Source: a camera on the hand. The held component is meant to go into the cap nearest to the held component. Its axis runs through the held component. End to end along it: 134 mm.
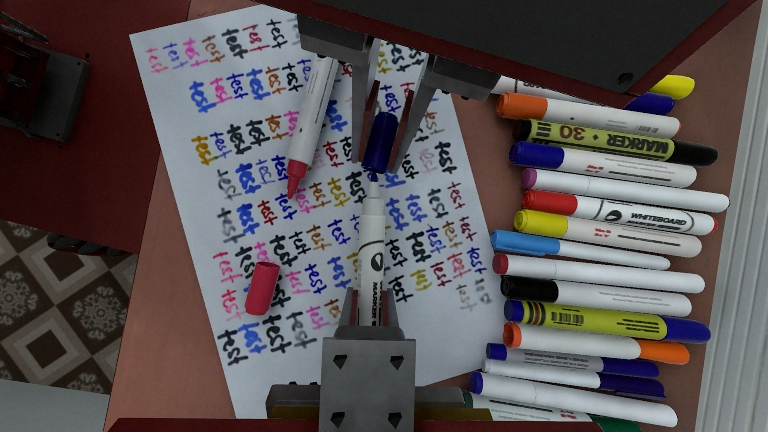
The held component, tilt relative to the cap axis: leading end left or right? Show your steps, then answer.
Leading end at (374, 171)
50 mm back along its center line: (371, 252)
If it were straight, that would be at (352, 250)
The difference has a component of 18.2 px right
At about 1.64 px/mm, that's 18.2 / 1.64 = 11.1 mm
Its back end leans asin(11.1 / 50) = 13° that way, so its leading end points left
Answer: left

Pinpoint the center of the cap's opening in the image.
(373, 170)

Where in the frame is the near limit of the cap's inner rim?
(373, 168)

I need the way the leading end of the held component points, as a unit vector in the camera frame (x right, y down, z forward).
[0.04, -1.00, -0.04]

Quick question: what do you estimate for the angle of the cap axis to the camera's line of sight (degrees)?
81°

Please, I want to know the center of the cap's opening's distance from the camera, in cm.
18.1 cm

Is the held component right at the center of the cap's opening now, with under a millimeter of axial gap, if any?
yes

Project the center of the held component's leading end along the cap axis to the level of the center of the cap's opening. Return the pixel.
(374, 170)
